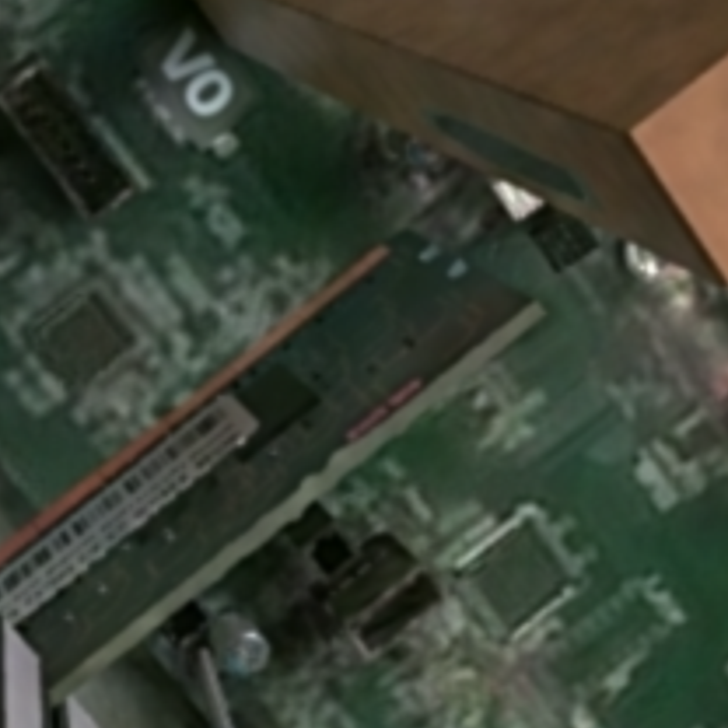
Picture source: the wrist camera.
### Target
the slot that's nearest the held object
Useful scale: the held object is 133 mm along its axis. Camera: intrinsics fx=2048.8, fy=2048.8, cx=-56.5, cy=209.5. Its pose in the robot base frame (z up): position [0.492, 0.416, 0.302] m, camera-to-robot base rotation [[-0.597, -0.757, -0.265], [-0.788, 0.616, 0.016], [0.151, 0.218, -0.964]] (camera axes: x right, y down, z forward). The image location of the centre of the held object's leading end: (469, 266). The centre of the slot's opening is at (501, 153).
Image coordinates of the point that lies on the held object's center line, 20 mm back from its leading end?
(303, 400)
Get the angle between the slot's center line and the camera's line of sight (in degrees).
78
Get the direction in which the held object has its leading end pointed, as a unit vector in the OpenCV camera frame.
[0.78, -0.63, -0.01]
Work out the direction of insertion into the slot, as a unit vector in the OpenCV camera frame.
[0.79, -0.62, -0.02]
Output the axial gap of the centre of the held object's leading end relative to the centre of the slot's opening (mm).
8.7
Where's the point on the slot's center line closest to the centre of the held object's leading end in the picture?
(427, 210)
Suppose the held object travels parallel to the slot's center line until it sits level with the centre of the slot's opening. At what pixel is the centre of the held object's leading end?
(543, 209)
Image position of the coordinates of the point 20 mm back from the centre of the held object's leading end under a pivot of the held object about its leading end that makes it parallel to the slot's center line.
(300, 397)
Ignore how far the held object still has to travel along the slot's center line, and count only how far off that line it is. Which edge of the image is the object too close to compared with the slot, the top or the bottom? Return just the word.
bottom
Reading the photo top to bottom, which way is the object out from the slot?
Toward the bottom
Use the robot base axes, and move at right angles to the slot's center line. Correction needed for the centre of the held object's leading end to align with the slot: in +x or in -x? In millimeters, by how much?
6.6 mm +x
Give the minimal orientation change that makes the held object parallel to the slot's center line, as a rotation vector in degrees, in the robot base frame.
[-1, 0, -1]
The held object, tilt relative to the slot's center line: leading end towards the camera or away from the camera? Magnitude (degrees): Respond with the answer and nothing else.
0°
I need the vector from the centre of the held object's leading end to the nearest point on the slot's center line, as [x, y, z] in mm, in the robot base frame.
[6.6, 0.0, -0.9]
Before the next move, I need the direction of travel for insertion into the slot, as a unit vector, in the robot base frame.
[0.00, -1.00, 0.00]
